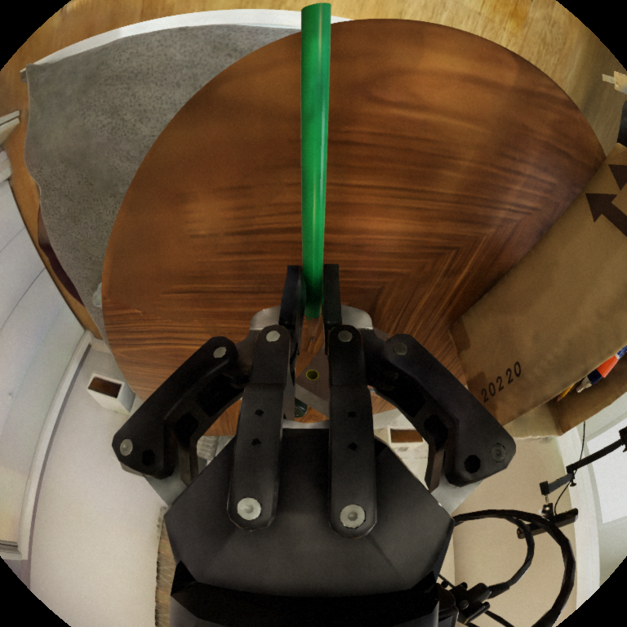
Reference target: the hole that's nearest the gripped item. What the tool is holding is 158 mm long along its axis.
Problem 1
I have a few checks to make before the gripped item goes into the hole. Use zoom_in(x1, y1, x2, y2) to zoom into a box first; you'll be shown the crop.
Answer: zoom_in(250, 300, 360, 410)
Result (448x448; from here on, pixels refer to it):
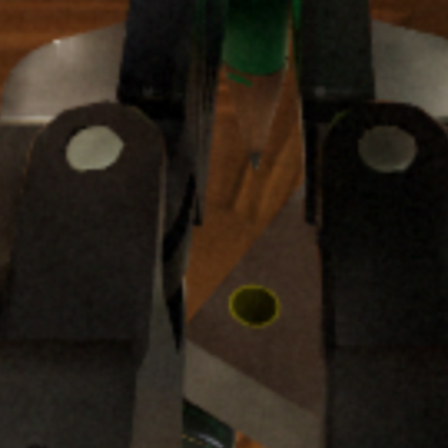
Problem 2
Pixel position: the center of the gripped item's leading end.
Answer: (254, 169)
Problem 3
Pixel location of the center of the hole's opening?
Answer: (254, 305)
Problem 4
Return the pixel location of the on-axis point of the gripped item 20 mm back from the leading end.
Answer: (255, 76)
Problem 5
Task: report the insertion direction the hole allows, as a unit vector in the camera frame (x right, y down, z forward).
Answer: [0.00, 0.69, 0.73]
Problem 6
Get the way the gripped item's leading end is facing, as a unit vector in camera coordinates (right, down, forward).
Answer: [-0.01, 0.68, 0.73]
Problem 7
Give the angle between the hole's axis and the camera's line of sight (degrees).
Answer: 30.4
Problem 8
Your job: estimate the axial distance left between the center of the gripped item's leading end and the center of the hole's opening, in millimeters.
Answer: 32.6
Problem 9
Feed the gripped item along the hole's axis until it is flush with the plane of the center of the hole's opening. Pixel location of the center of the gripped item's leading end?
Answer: (254, 287)
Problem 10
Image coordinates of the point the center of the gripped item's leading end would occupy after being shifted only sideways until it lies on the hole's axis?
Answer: (254, 189)
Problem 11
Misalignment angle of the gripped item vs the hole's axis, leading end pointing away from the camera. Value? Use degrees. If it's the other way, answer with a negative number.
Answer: 0.3
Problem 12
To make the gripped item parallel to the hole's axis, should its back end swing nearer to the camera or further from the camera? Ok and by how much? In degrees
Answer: 0.3° further
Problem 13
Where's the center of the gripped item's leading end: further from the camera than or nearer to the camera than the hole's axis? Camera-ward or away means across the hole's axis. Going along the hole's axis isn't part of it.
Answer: further
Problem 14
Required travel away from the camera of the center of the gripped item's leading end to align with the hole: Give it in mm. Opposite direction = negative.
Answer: -3.6
